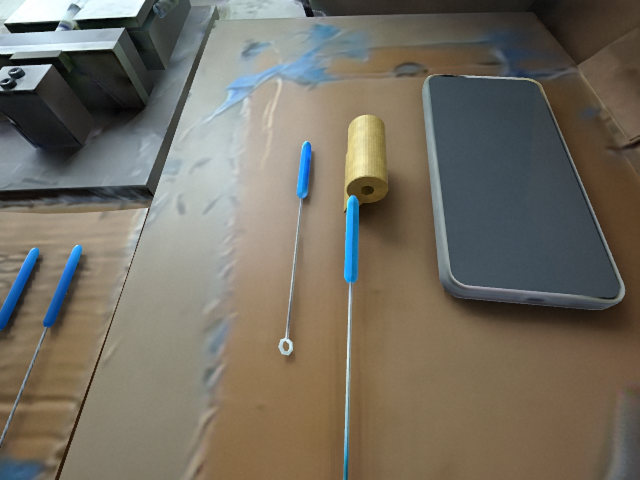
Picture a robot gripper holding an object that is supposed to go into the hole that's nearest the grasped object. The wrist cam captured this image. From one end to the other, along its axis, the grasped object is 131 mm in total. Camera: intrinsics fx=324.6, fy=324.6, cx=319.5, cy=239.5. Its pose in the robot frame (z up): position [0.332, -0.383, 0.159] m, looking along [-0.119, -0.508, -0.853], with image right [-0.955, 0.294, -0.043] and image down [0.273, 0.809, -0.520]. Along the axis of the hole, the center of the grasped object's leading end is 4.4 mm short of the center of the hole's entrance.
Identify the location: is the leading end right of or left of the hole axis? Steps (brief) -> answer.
Leading end at (353, 196), hole at (367, 190)
Gap along the axis ≈ 4.4 mm
Pushed straight in, it lands at (353, 190)
Its miss has a component of 13.8 px left
Scale that way ≈ 2.0 px/mm
Offset = 13.8 / 2.0 = 6.9 mm
Answer: Left
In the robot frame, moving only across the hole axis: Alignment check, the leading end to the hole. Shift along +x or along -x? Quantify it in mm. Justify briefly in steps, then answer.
Move right ≈ 6.9 mm, along [-0.93, 0.36, 0.06]
Move farther from the camera ≈ 0.4 mm, along [-0.05, 0.02, -1.00]
x: 6.9 × -0.93 + 0.4 × -0.05 = -6.4 mm
Answer: -x, 6.4 mm
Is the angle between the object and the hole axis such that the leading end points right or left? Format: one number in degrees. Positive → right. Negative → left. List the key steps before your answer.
Leading end at (353, 196)
50 mm back along its center line: (350, 293)
If it were straight, that would be at (351, 290)
The difference has a component of 0.9 px left
At about 2.38 px/mm, that's 0.9 / 2.38 = 0.4 mm
Its tail end leans asin(0.4 / 50) = 0° that way
Answer: 0
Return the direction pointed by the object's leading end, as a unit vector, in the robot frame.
[-0.36, -0.93, 0.06]
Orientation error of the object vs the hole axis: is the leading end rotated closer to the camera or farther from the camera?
Closer
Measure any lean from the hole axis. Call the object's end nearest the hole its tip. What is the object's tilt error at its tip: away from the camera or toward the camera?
The tip is off by 3° toward the camera.
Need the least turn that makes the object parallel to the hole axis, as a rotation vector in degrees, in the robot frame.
[3, -1, 0]
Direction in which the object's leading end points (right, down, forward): [0.07, -0.88, 0.47]
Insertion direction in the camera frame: [0.07, -0.85, 0.52]
